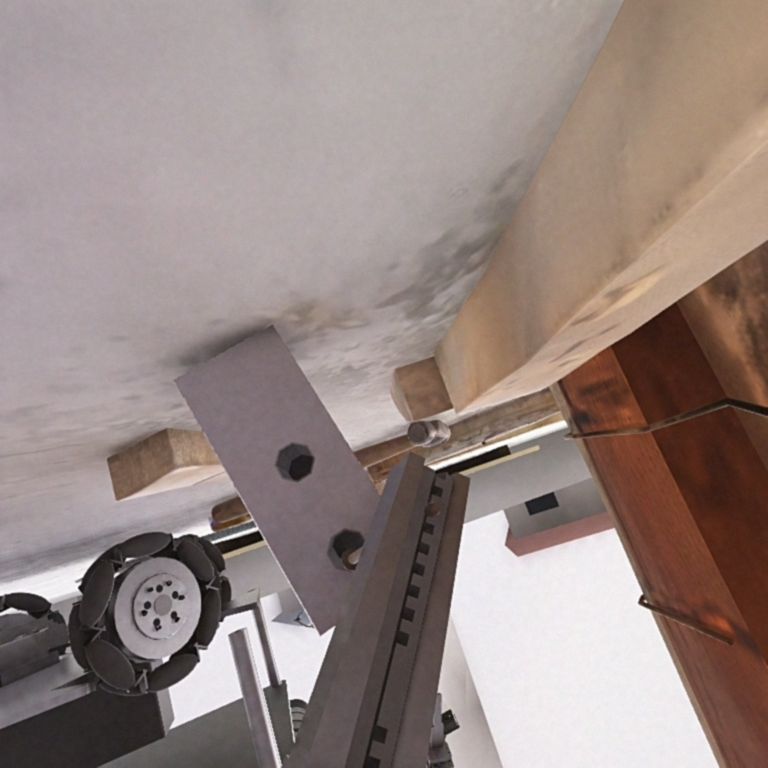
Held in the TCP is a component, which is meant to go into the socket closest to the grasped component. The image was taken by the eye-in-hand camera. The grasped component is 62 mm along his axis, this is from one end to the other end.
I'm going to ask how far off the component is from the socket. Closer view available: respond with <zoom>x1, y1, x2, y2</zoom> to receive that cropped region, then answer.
<zoom>300, 520, 400, 620</zoom>
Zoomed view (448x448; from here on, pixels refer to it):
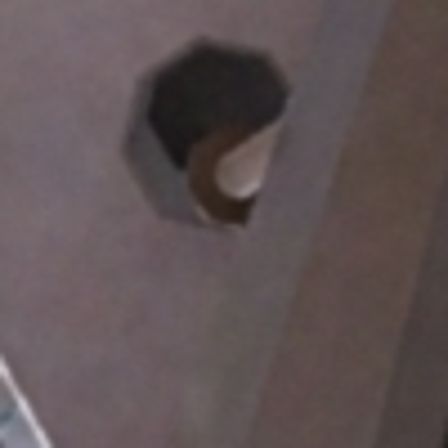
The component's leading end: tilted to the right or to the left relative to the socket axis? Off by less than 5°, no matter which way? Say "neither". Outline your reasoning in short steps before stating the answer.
Leading end at (231, 177)
10 mm back along its center line: (276, 150)
If it were straight, that would be at (231, 193)
The difference has a component of 44.5 px to the right
At about 16.12 px/mm, that's 44.5 / 16.12 = 2.8 mm
Its rear end leans asin(2.8 / 10) = 16° that way, so its leading end points to the left
Answer: Left
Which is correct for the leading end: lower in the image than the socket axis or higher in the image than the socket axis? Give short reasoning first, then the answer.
Leading end at (231, 177), socket at (214, 133)
Gap along the axis ≈ 3.4 mm
Pushed straight in, it lands at (231, 172)
Its miss has a component of 39.5 px toward the bottom of the picture
Scale that way ≈ 15.57 px/mm
Offset = 39.5 / 15.57 = 2.5 mm
Answer: Lower
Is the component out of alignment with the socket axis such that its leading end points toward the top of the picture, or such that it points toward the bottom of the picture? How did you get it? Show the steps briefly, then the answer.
Leading end at (231, 177)
10 mm back along its center line: (276, 150)
If it were straight, that would be at (231, 193)
The difference has a component of 42.2 px toward the top of the picture
At about 17.05 px/mm, that's 42.2 / 17.05 = 2.5 mm
Its rear end leans asin(2.5 / 10) = 14° that way, so its leading end points toward the bottom of the picture
Answer: Down
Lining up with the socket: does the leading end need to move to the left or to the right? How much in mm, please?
1.2 mm left
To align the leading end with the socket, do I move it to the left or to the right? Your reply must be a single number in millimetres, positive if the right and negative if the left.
-1.2
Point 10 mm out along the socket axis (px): (213, 145)
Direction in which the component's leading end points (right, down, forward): [-0.33, 0.47, 0.82]
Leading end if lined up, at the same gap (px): (214, 137)
